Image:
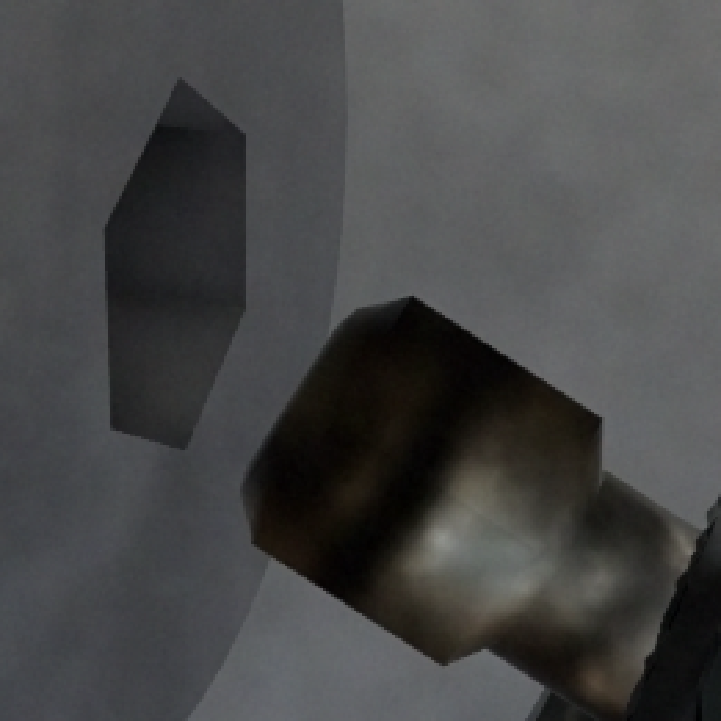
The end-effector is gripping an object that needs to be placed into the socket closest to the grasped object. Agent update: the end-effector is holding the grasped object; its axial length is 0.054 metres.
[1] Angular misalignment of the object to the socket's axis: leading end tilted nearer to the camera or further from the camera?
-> nearer
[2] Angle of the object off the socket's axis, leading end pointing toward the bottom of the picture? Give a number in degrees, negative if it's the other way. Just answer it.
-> -25
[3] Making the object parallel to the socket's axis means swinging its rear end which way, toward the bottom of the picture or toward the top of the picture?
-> up
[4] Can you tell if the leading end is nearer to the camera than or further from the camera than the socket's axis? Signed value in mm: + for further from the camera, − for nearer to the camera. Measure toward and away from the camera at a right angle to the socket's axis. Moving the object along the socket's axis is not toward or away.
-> -0.3
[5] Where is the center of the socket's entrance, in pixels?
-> (182, 272)
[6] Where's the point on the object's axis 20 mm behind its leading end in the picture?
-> (595, 591)
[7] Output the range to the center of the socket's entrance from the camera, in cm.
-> 9.8 cm
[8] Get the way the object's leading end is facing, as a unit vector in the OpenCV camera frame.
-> [-0.84, -0.54, -0.03]
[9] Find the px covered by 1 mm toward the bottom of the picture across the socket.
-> 17.8
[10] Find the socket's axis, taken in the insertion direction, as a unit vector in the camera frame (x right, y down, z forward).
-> [-0.94, -0.15, 0.30]
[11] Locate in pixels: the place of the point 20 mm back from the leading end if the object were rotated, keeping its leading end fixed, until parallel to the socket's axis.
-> (656, 451)
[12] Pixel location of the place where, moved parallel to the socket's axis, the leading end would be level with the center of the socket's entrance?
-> (166, 376)
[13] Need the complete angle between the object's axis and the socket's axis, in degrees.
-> 30°
